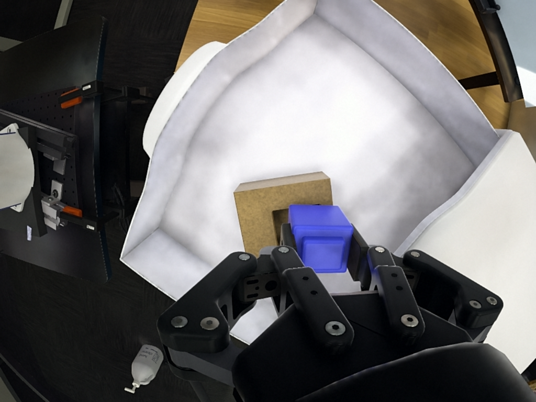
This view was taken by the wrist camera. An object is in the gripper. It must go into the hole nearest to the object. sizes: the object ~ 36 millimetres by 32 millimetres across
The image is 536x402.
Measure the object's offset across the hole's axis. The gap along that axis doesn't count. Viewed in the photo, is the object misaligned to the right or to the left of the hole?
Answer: Right
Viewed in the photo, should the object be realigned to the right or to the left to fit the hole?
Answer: Left
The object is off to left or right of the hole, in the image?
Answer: Right
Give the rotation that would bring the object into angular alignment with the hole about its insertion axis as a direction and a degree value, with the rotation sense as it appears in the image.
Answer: anticlockwise 10 deg
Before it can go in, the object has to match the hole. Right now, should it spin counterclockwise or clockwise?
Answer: counterclockwise
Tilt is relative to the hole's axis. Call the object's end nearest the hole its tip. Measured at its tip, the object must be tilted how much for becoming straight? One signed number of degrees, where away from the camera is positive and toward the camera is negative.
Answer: +4°
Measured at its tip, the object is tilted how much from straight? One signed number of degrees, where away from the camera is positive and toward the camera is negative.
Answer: -4°
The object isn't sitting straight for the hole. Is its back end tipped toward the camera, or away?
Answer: Away
